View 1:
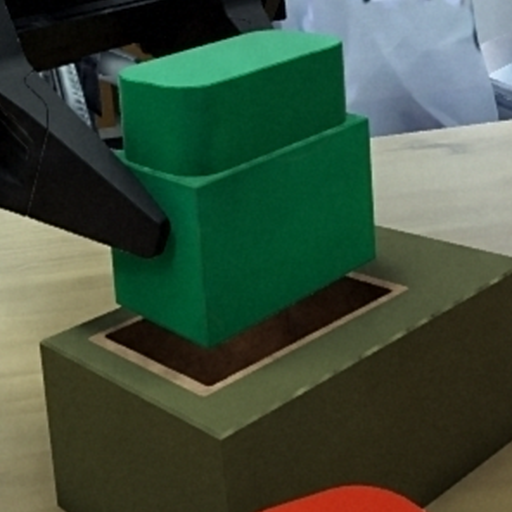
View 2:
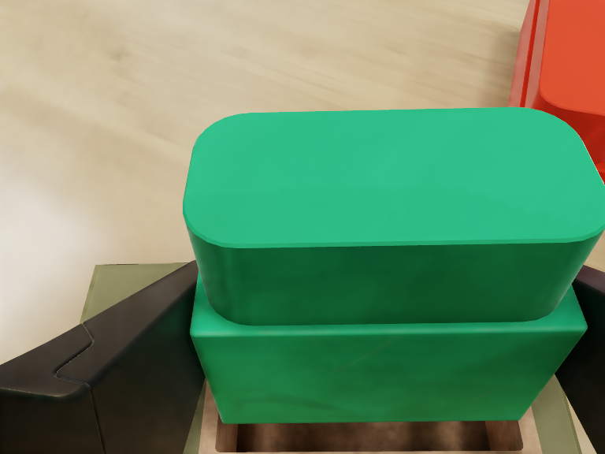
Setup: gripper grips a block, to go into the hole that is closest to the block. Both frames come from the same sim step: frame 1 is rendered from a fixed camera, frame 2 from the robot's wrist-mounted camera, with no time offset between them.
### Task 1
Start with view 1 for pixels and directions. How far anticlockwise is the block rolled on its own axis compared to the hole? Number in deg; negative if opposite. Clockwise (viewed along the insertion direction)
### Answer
1
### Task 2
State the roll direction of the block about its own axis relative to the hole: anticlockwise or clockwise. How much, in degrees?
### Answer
Anticlockwise, 1°
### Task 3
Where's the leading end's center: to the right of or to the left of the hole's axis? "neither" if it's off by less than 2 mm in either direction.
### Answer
neither
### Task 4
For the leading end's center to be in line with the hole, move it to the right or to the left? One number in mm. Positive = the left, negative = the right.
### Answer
0.3
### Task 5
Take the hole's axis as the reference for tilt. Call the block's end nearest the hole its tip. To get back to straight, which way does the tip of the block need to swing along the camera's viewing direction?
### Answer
Toward the camera
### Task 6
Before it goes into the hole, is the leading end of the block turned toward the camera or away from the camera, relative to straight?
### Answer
away
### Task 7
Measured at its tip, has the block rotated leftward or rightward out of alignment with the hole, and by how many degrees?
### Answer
Leftward, 2°
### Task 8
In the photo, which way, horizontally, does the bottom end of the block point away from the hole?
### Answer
Left
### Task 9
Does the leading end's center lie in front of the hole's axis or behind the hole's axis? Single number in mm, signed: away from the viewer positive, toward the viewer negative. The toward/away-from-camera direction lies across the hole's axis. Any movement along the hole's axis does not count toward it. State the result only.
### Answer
-0.8
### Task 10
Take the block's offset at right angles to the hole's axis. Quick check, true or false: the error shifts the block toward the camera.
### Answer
True
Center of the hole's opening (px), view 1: (251, 312)
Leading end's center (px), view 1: (248, 279)
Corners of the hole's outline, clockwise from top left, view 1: (102, 336), (282, 257), (395, 290), (209, 387)
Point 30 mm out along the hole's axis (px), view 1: (239, 197)
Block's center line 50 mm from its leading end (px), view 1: (235, 88)
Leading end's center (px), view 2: (365, 354)
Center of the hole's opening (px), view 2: (362, 372)
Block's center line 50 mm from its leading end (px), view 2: (385, 206)
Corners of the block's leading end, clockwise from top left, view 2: (232, 298), (489, 294), (522, 420), (221, 424)
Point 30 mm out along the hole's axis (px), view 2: (367, 314)
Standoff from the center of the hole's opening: 9.0 mm
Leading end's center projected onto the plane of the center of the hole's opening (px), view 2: (364, 369)
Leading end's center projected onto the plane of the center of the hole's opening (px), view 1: (252, 314)
